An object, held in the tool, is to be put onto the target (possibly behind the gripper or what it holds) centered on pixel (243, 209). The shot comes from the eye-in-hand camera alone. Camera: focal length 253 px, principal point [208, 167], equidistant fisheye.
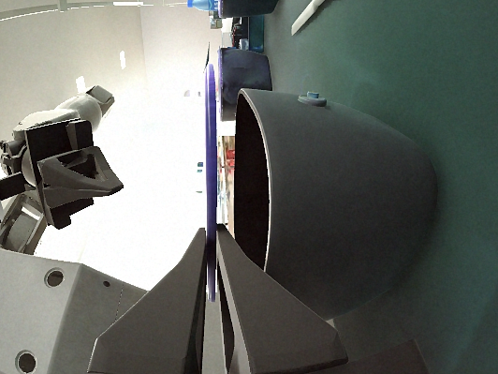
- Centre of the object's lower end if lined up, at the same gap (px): [214, 209]
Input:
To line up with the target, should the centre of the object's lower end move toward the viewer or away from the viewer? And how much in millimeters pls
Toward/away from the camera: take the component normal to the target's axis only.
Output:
Unclear from this view: probably between 9.0 mm toward and 12.0 mm away. A closer look or another angle would help.
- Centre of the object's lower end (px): [214, 176]
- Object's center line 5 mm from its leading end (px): [206, 176]
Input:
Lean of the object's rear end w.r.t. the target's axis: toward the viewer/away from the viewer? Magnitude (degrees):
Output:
1° toward
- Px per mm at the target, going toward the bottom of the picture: 1.5
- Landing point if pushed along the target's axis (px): [241, 175]
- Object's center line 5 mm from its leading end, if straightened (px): [206, 176]
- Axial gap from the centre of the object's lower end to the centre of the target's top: 18.3 mm
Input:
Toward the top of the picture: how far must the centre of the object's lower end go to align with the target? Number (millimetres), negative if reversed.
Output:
-21.9
